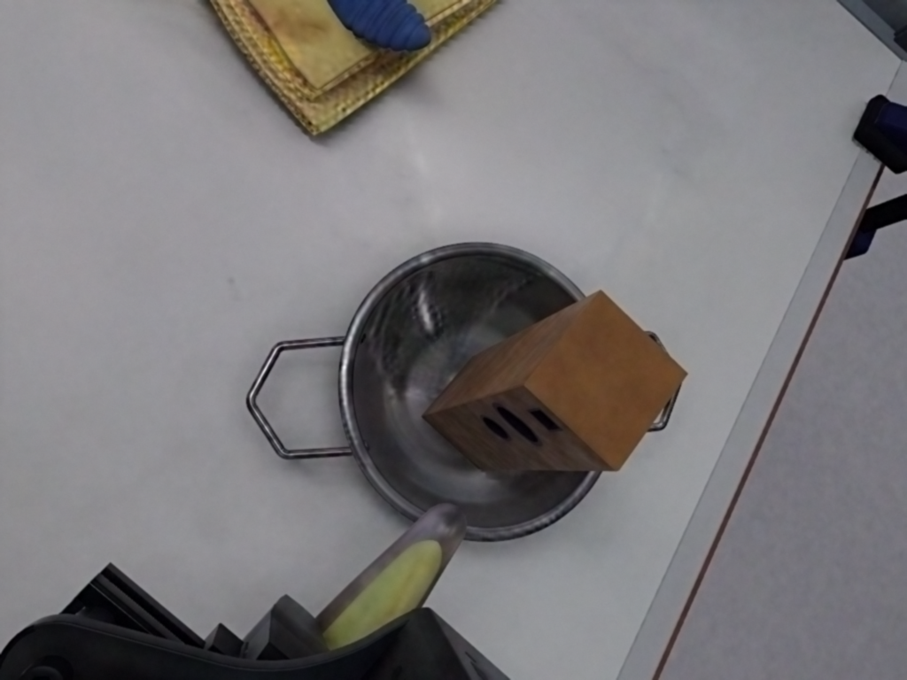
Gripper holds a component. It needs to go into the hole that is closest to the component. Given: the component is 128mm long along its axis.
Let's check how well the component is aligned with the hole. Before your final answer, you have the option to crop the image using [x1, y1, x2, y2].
[240, 310, 610, 680]
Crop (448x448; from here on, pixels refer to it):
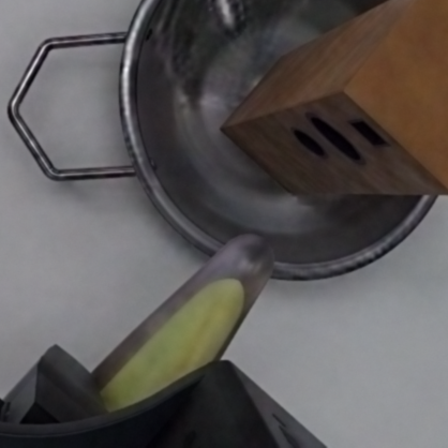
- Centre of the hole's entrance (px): (336, 138)
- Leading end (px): (266, 239)
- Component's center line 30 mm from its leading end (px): (160, 361)
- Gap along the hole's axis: 26 mm
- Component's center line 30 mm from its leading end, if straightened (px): (165, 367)
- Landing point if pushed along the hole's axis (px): (344, 140)

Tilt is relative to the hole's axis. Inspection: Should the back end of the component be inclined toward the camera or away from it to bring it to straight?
The back end should be inclined 3.8° toward the camera.

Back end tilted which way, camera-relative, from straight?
Away from the camera.

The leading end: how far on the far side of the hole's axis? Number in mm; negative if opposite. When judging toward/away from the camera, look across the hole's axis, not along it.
-3

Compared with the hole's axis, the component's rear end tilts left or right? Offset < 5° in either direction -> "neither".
neither

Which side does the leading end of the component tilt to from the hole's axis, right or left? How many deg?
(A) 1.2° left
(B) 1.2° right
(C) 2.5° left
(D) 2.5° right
D
